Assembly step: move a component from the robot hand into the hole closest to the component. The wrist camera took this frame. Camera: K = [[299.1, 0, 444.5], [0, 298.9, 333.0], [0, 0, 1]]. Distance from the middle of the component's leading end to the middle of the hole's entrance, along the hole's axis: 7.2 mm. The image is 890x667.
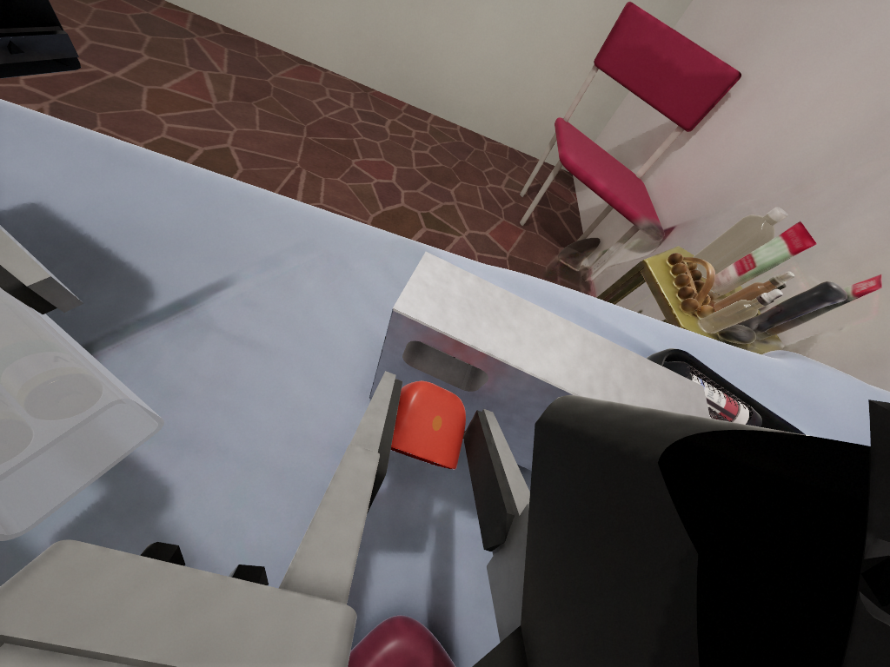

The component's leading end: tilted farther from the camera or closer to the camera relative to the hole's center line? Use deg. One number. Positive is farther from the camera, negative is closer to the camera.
-9

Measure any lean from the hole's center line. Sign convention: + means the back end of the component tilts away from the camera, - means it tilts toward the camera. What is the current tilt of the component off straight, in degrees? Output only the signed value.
+9

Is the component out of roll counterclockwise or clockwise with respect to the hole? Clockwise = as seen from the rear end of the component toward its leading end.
clockwise

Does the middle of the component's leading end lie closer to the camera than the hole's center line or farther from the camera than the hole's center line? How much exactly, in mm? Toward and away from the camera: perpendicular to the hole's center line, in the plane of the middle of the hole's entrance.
farther, 4.4 mm

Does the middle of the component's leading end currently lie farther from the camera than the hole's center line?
yes

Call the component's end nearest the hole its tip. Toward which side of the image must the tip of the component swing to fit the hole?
Right

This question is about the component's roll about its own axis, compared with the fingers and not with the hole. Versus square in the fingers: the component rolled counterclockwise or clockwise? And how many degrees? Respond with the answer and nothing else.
clockwise, 14°
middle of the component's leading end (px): (436, 388)
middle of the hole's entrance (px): (443, 368)
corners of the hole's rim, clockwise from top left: (410, 336), (494, 375), (472, 394), (399, 361)
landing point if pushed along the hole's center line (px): (442, 373)
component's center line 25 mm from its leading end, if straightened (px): (412, 452)
